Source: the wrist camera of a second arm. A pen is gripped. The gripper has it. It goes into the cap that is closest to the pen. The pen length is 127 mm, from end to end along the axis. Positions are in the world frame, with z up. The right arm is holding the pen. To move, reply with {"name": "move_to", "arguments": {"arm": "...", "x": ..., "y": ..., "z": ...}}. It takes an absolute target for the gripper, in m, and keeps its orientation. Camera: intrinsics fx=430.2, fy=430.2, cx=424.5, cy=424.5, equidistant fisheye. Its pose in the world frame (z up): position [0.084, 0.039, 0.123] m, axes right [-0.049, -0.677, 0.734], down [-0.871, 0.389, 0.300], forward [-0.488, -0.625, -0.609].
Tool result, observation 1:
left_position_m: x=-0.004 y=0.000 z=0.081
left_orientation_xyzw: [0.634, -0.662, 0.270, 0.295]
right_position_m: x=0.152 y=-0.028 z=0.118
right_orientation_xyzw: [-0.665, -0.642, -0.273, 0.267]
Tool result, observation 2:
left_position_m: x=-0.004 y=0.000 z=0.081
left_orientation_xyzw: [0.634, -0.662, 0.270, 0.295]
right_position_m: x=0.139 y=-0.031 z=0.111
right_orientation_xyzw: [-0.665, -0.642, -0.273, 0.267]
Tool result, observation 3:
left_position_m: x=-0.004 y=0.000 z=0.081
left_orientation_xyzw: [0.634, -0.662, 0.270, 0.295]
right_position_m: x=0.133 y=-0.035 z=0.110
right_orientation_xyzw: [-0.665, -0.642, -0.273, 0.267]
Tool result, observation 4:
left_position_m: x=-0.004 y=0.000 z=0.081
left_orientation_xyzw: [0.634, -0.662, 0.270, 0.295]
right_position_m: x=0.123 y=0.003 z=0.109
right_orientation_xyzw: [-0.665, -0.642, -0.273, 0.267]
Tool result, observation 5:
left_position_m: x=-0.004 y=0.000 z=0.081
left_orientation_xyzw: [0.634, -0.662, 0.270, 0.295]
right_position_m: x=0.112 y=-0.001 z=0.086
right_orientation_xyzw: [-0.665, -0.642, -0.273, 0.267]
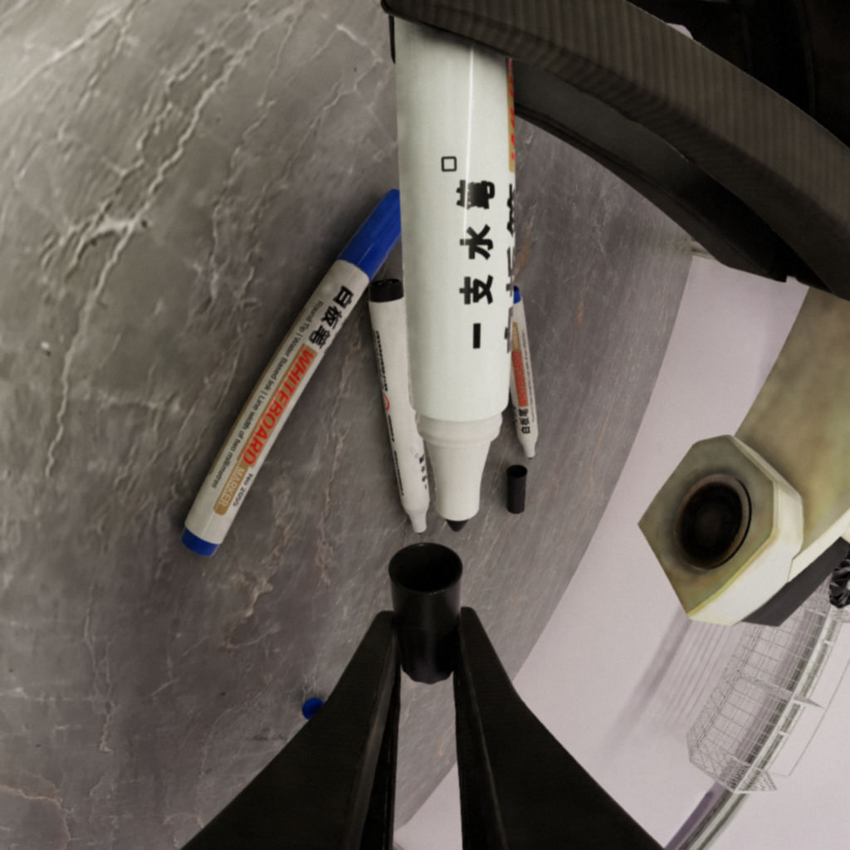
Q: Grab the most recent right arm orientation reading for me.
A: [-0.665, -0.642, -0.273, 0.267]
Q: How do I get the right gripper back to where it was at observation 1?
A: {"name": "move_to", "arguments": {"arm": "right", "x": 0.152, "y": -0.028, "z": 0.118}}
